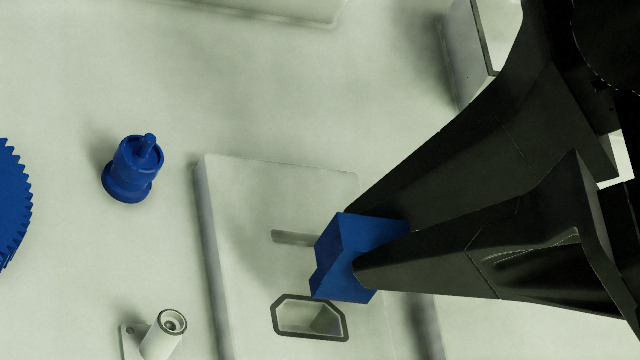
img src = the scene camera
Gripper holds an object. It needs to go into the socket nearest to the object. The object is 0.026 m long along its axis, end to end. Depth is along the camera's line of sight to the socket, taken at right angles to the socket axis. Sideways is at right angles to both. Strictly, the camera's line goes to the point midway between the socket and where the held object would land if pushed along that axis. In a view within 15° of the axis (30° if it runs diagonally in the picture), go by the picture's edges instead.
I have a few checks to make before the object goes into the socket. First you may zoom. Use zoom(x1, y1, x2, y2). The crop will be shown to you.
zoom(210, 190, 380, 360)
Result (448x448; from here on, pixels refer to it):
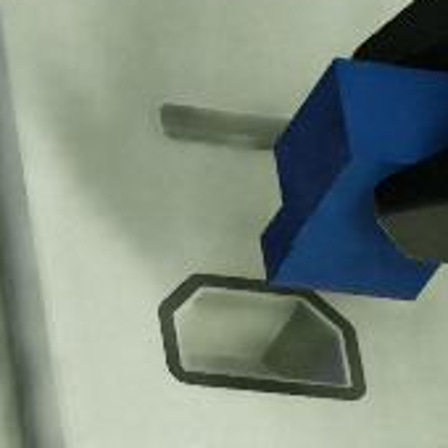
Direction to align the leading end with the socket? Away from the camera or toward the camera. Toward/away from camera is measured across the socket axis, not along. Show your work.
Leading end at (335, 260), socket at (260, 335)
Gap along the axis ≈ 17.7 mm
Pushed straight in, it lands at (269, 354)
Its miss has a component of 10.2 px toward the camera
Scale that way ≈ 7.09 px/mm
Offset = 10.2 / 7.09 = 1.4 mm
Answer: Away
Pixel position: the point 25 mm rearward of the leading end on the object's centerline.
(433, 125)
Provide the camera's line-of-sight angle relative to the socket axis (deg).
42 deg
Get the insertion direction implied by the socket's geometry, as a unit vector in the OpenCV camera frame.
[-0.39, 0.59, 0.71]
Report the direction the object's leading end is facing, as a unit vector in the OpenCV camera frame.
[-0.39, 0.58, 0.72]
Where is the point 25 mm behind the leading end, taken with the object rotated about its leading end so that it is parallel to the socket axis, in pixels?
(433, 123)
